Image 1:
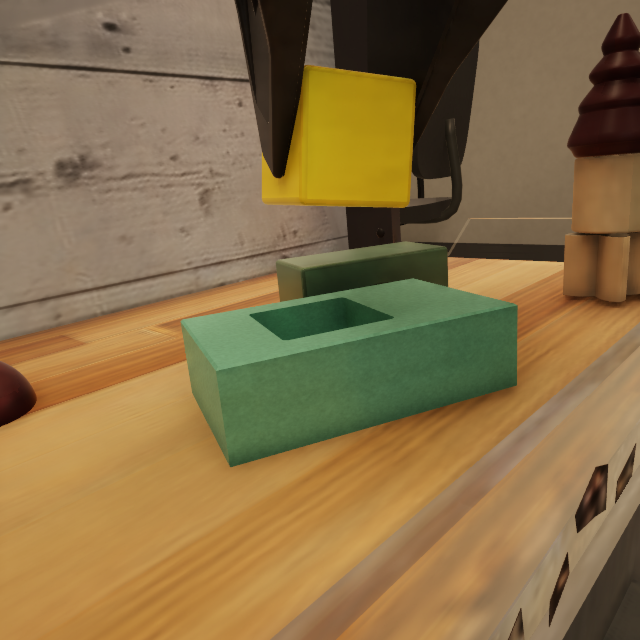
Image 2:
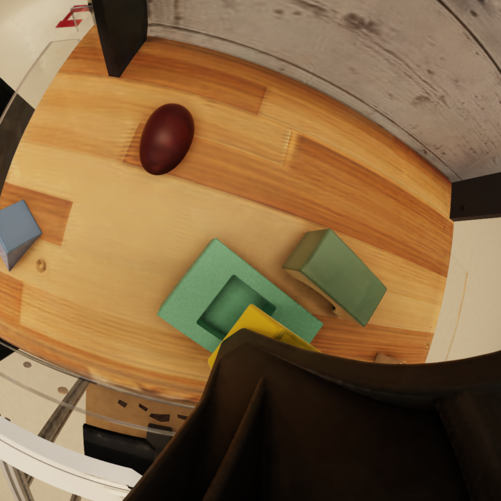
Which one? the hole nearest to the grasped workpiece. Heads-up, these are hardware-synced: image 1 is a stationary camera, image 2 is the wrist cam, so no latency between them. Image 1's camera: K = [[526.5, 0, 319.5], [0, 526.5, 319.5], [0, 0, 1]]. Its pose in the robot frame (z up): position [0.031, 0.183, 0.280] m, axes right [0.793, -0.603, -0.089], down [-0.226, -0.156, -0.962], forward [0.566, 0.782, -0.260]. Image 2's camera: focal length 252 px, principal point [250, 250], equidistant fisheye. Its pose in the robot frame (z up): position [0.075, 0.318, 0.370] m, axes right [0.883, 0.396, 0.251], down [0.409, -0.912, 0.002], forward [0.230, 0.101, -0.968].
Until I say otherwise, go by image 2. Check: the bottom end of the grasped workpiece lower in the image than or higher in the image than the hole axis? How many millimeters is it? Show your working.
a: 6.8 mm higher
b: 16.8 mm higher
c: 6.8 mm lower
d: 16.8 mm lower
Leading end at [253, 347], hole at [237, 315]
Gap along the axis ≈ 29.3 mm
Pushed straight in, it lands at [239, 327]
Its miss has a component of 12.3 px down in the image
Scale that way ≈ 1.81 px/mm
Offset = 12.3 / 1.81 = 6.8 mm
Final answer: c

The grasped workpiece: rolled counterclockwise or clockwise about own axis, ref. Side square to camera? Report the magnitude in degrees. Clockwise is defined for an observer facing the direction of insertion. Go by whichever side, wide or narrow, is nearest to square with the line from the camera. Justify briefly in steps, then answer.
Across its leading end, its midline runs from [232, 374] to [274, 319]
Square to the camera, that would run from [226, 369] to [280, 325]
So it's rolled about 15° counterclockwise
Final answer: counterclockwise, 15°

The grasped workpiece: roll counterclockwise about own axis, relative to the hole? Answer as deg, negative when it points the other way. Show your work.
Across its leading end, its midline runs from [232, 374] to [274, 319]
Matched to the hole, that would run from [232, 374] to [275, 319]
So it's rolled about 1° counterclockwise
Final answer: 1

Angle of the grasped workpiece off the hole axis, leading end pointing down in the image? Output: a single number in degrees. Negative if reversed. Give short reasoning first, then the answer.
Leading end at [253, 347]
10 mm back along its center line: [262, 358]
If it were straight, that would be at [260, 357]
The difference has a component of 1.6 px down in the image
At about 2.3 px/mm, that's 1.6 / 2.3 = 0.7 mm
Its back end leans asin(0.7 / 10) = 4° that way, so its leading end points up in the image
Final answer: -4
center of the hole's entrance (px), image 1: [317, 316]
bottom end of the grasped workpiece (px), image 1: [331, 206]
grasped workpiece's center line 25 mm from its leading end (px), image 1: [334, 102]
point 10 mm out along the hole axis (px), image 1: [314, 280]
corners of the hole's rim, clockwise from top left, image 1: [247, 314], [343, 296], [396, 317], [283, 341]
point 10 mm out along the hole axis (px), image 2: [241, 320]
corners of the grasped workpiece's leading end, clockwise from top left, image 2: [249, 301], [296, 334], [256, 386], [205, 360]
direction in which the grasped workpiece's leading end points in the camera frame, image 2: [-0.34, -0.07, 0.94]
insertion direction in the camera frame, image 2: [-0.25, 0.00, 0.97]
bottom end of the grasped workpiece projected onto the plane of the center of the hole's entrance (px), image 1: [340, 316]
